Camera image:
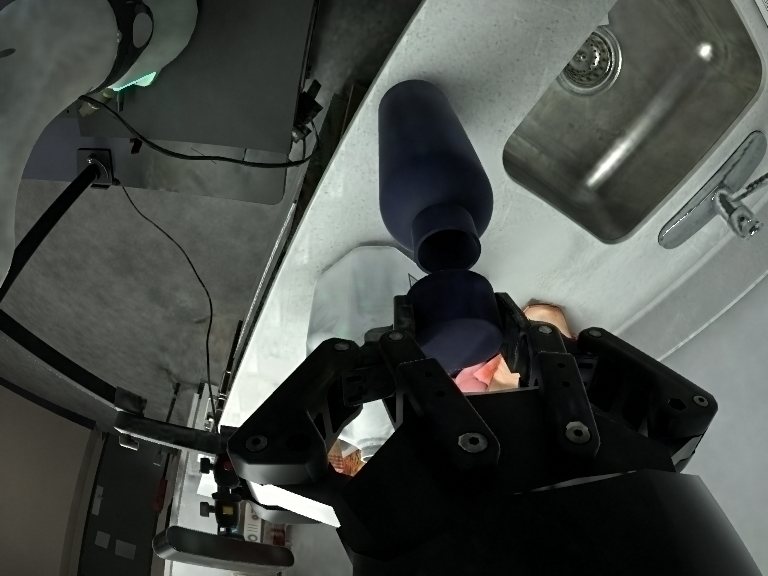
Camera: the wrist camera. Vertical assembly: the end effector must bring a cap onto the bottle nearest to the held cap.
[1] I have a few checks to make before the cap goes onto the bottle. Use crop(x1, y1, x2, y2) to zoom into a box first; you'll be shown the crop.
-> crop(310, 170, 520, 380)
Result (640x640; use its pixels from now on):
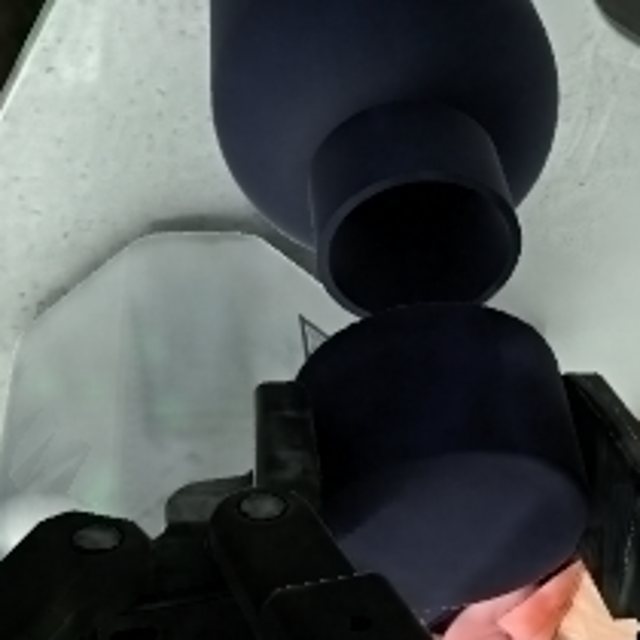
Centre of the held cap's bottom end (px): [425, 393]
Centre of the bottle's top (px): [420, 254]
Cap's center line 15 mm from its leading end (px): [437, 471]
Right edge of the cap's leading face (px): [558, 368]
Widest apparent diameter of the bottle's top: 206 px
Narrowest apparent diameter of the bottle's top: 152 px
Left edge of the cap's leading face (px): [292, 416]
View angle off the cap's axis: 51.1°
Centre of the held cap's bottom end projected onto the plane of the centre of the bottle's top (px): [400, 258]
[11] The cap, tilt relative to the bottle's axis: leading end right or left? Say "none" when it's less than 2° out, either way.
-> none
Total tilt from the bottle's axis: 1.5°
